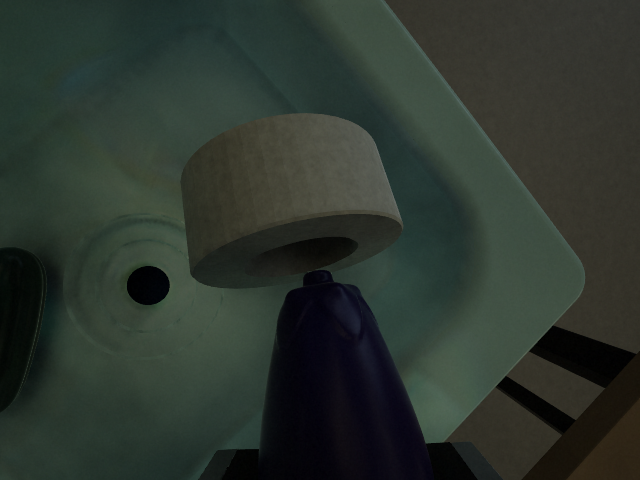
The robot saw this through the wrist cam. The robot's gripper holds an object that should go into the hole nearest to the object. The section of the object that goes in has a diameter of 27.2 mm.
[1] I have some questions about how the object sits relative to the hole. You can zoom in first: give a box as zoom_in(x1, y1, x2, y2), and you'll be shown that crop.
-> zoom_in(200, 140, 540, 480)
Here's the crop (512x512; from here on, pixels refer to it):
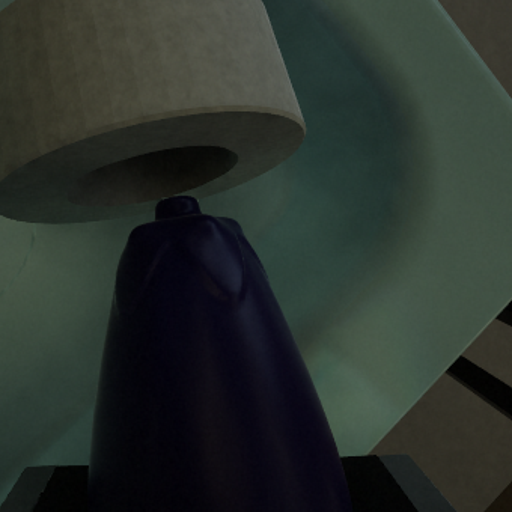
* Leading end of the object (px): (175, 197)
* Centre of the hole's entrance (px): (153, 180)
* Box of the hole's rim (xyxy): [65, 145, 238, 206]
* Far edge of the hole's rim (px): (159, 198)
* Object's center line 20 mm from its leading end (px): (193, 324)
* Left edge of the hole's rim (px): (67, 200)
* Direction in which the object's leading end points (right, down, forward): [-0.14, -0.95, 0.27]
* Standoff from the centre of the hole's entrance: 3.8 mm
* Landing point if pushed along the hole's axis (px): (170, 175)

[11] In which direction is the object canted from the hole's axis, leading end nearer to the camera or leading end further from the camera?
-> Nearer

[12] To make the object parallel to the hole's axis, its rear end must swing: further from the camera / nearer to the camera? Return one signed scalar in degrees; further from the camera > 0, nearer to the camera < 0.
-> -2

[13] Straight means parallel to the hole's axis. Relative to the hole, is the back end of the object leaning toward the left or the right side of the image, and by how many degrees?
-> Toward the left side, 5 degrees

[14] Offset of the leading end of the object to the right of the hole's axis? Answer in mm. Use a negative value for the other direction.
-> 2.9

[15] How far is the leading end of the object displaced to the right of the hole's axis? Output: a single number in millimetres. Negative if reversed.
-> 2.9
